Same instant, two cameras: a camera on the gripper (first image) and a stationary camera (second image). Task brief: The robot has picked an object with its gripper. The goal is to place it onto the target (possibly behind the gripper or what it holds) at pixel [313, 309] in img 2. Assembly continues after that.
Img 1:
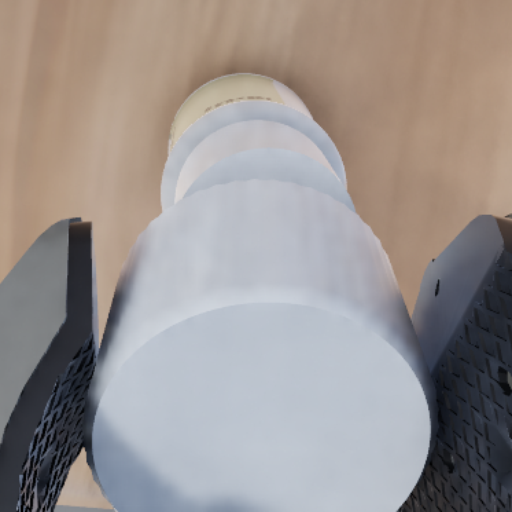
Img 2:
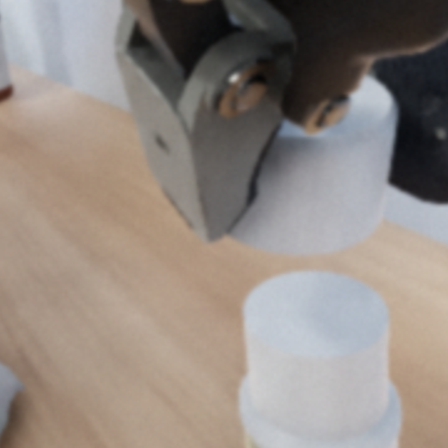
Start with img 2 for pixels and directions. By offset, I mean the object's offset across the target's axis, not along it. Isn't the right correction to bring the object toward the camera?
No
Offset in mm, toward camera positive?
1.8 mm
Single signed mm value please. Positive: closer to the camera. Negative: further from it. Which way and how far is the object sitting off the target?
1.8
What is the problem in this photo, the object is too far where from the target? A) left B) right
A
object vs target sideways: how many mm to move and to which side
3.9 mm, right
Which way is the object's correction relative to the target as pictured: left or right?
Right
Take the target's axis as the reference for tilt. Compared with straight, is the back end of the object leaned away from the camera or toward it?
Toward the camera
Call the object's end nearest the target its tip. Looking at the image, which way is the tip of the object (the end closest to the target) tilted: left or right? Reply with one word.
left
